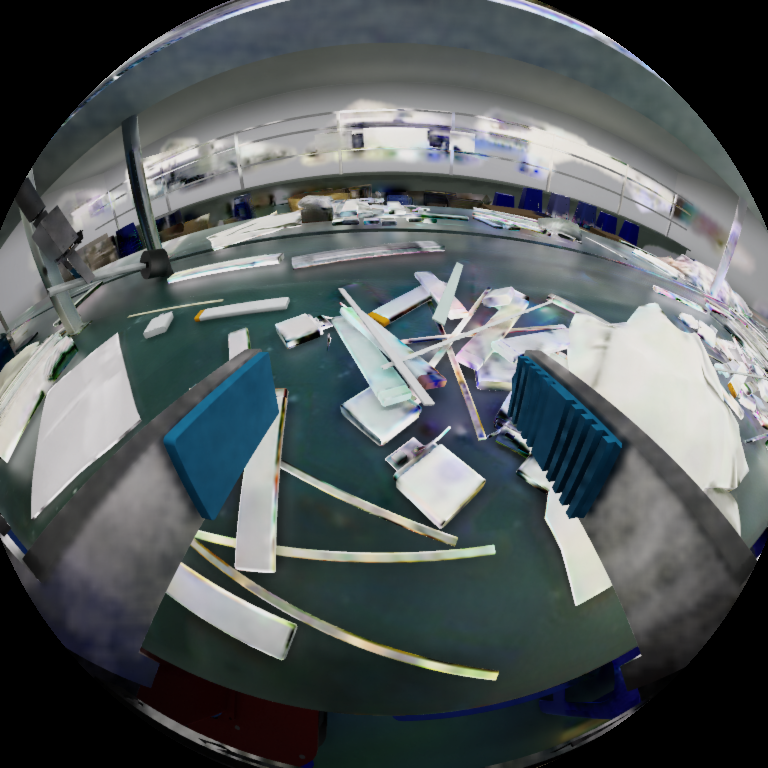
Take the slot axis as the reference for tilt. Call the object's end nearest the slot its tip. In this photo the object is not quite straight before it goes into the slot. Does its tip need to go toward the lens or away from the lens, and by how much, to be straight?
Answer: Toward the lens, 3°
